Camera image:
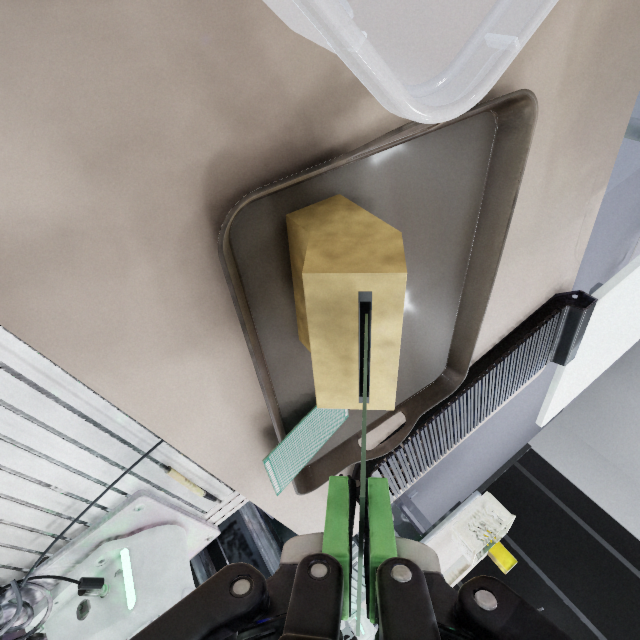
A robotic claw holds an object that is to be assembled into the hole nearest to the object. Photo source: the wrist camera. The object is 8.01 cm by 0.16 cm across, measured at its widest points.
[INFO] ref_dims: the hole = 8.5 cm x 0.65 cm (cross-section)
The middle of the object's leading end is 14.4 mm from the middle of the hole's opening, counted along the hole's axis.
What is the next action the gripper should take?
Swing the object's back end 13° away from the viewer, pivoting on its leading end. Then guide it straight in.
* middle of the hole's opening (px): (364, 354)
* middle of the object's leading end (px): (364, 372)
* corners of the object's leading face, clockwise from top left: (365, 313), (368, 313), (364, 423), (361, 423)
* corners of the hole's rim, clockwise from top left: (359, 301), (371, 301), (368, 397), (359, 396)
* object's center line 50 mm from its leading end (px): (363, 431)
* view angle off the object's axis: 35°
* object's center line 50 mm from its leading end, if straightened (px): (364, 446)
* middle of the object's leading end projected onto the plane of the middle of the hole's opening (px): (364, 355)
